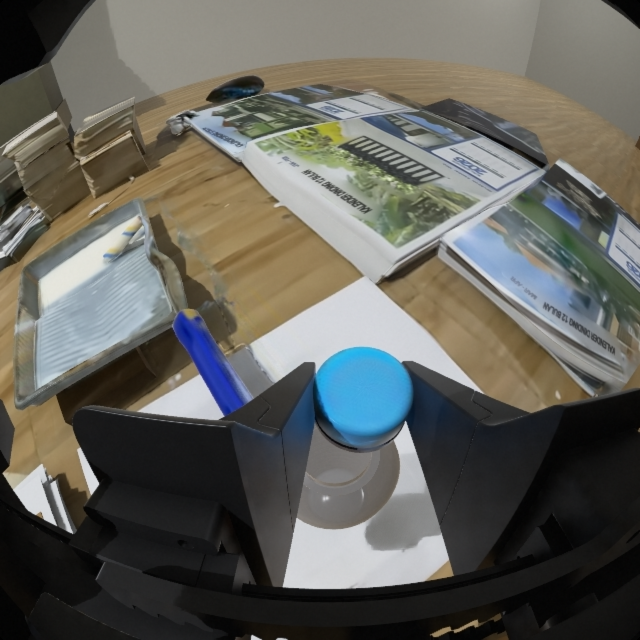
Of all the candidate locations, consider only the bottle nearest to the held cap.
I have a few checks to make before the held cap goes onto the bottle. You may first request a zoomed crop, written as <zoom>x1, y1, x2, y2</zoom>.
<zoom>250, 300, 460, 510</zoom>
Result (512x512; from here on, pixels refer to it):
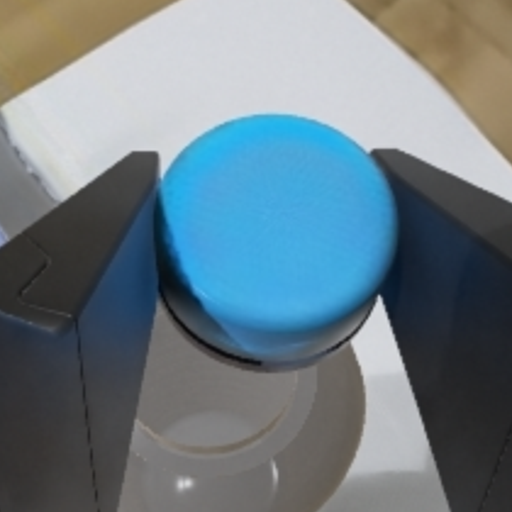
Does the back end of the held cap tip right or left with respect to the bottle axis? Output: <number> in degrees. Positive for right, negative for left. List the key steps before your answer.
Leading end at (267, 265)
10 mm back along its center line: (275, 233)
If it were straight, that would be at (274, 241)
The difference has a component of 1.1 px right
At about 7.72 px/mm, that's 1.1 / 7.72 = 0.1 mm
Its back end leans asin(0.1 / 10) = 1° that way, so its leading end points left
So: 1
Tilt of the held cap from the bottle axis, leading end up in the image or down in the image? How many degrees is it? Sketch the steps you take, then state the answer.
Leading end at (267, 265)
10 mm back along its center line: (275, 233)
If it were straight, that would be at (274, 241)
The difference has a component of 8.9 px up in the image
At about 7.28 px/mm, that's 8.9 / 7.28 = 1.2 mm
Its back end leans asin(1.2 / 10) = 7° that way, so its leading end points down in the image
So: Down, 7°
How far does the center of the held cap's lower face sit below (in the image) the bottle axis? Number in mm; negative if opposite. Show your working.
Leading end at (267, 265), bottle at (206, 357)
Gap along the axis ≈ 4.7 mm
Pushed straight on, it lands at (263, 275)
Its miss has a component of 80.8 px up in the image
Scale that way ≈ 6.69 px/mm
Offset = 80.8 / 6.69 = 12.1 mm
So: -12.1
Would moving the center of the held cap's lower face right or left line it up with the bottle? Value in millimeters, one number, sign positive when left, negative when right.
8.5
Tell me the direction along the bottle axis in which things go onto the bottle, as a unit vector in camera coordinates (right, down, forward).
[0.01, 0.56, 0.83]
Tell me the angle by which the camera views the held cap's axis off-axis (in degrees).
26°
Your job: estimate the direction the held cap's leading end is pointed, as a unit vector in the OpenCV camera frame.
[0.00, 0.66, 0.75]
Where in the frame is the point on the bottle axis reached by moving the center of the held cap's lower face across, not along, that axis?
(207, 350)
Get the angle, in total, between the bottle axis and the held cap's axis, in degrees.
7°
